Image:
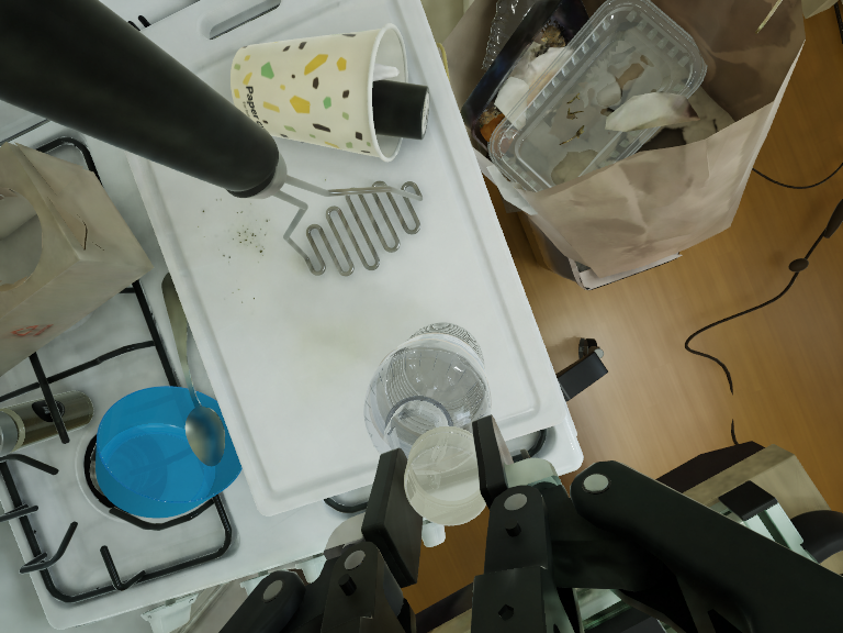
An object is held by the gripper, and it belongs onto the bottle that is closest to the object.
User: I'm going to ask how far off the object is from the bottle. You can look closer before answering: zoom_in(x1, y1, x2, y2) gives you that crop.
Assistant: zoom_in(390, 350, 620, 580)
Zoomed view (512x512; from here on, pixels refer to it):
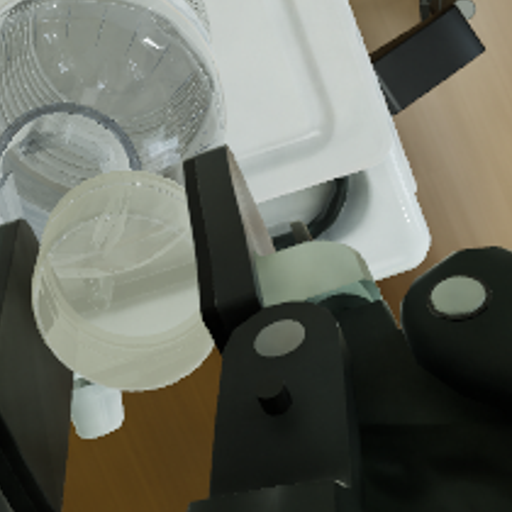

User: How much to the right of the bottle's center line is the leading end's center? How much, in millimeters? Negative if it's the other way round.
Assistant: 14

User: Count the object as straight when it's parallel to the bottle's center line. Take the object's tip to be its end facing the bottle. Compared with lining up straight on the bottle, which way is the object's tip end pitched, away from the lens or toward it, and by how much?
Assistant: Toward the lens, 4°
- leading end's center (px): [131, 258]
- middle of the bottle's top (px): [57, 199]
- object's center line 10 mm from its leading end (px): [128, 292]
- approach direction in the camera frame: [0.11, -0.06, 0.99]
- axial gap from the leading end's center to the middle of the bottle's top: 20 mm
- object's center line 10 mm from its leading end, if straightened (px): [128, 287]
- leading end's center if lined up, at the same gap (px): [41, 246]
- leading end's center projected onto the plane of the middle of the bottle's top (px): [137, 209]
